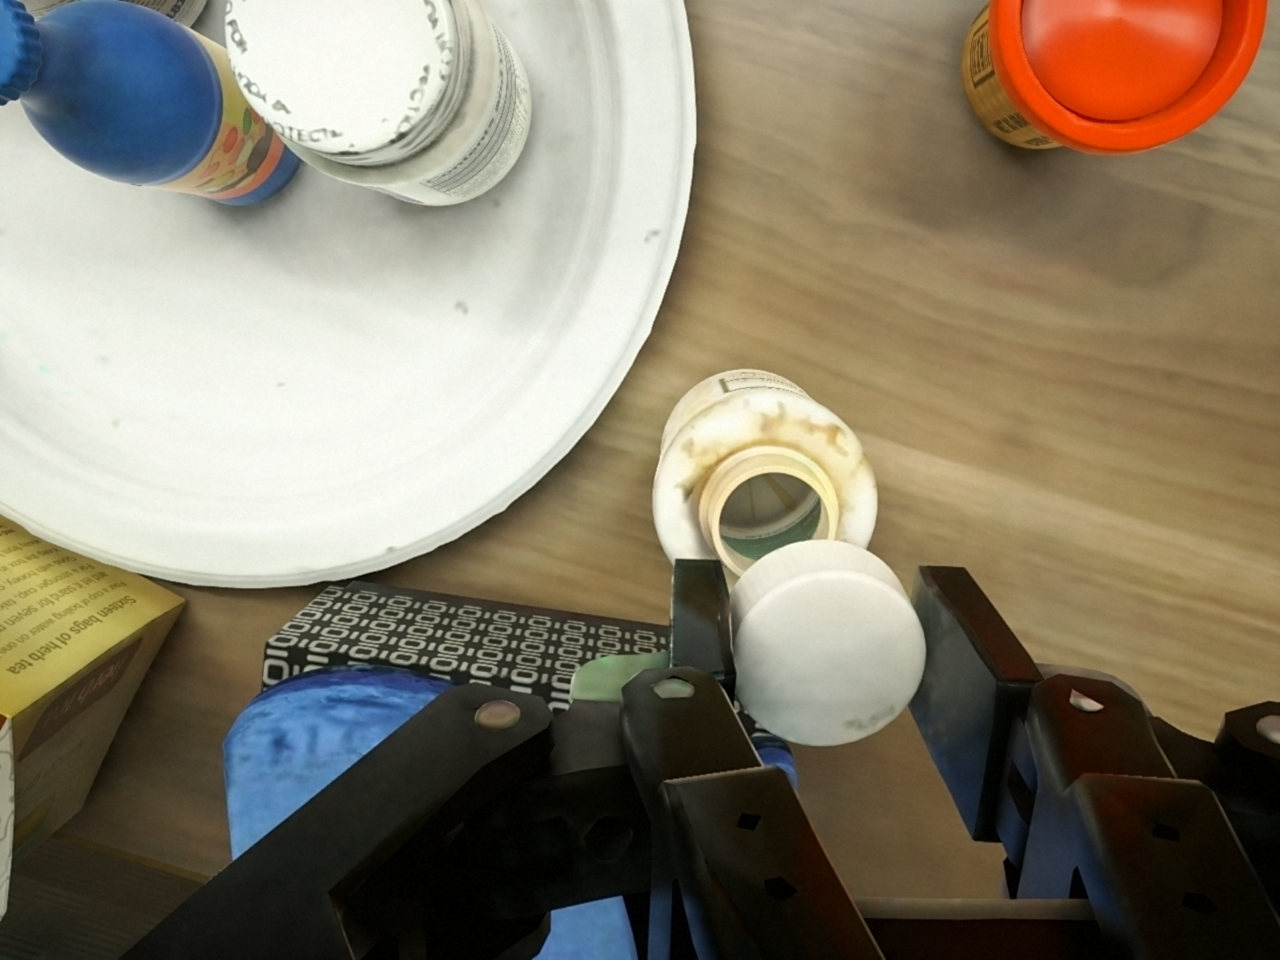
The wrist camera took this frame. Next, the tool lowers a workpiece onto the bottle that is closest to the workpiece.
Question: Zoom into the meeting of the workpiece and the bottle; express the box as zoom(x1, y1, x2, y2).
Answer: zoom(630, 330, 1060, 760)
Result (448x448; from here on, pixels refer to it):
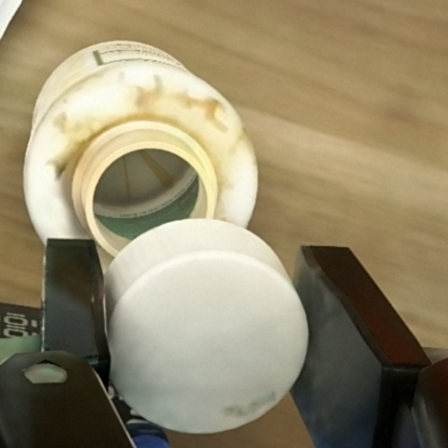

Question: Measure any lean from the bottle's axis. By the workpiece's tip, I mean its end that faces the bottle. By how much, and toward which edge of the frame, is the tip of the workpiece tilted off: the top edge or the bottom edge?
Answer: 9° toward the top edge

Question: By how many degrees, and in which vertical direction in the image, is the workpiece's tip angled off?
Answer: 9° up

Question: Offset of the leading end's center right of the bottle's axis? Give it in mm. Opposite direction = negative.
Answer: 3.5

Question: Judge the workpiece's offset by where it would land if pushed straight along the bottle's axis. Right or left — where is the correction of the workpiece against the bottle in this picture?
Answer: Left

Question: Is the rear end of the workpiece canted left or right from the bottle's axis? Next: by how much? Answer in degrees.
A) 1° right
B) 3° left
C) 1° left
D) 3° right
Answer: D

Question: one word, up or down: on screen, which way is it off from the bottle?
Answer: down

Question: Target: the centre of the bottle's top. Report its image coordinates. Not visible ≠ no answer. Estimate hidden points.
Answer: (149, 205)

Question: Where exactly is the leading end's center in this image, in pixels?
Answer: (192, 309)

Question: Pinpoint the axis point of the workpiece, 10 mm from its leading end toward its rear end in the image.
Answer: (204, 343)

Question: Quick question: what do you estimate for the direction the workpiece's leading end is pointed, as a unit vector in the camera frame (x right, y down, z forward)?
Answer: [-0.02, -0.32, 0.95]

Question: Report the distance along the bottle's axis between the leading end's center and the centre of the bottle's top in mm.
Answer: Hard to tell when looking along the axis: probably 27 to 49 mm. A look from the side would help.

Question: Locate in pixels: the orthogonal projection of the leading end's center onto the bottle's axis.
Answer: (168, 255)

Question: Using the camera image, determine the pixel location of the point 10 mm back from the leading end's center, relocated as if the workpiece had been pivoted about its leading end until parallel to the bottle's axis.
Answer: (201, 331)

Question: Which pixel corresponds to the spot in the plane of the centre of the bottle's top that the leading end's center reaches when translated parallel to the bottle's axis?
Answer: (169, 250)
